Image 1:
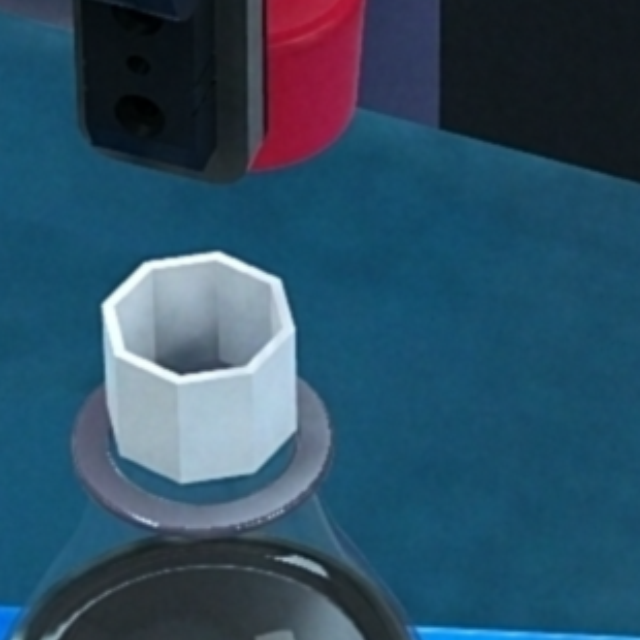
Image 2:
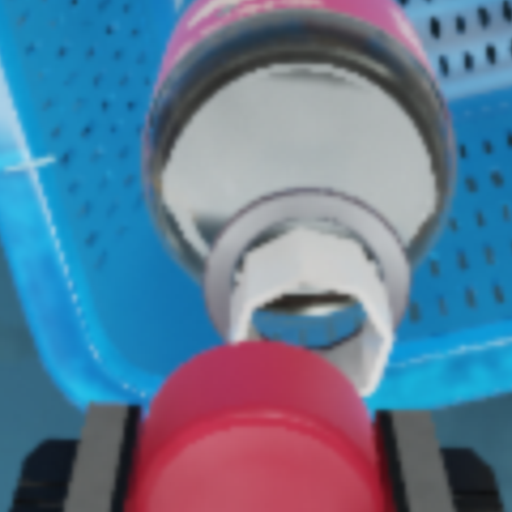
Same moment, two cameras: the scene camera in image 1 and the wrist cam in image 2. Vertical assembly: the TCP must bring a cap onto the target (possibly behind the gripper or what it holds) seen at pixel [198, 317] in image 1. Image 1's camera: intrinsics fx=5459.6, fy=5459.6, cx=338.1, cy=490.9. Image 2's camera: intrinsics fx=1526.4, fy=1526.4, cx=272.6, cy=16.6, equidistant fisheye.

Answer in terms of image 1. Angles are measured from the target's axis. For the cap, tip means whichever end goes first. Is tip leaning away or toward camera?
away
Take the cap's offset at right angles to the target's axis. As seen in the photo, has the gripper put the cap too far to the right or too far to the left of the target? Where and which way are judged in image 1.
It has put it too far to the right.
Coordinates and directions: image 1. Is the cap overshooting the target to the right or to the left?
right
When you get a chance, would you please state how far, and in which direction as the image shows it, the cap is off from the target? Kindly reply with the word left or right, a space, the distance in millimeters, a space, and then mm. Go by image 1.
right 5.4 mm
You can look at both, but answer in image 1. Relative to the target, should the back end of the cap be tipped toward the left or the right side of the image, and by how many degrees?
Toward the left side, 4 degrees
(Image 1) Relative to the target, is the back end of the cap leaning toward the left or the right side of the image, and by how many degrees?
Toward the right side, 4 degrees
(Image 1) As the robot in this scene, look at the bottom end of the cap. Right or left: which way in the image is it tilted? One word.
left
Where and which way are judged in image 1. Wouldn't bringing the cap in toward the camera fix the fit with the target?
Yes
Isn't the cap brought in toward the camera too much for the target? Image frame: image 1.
No
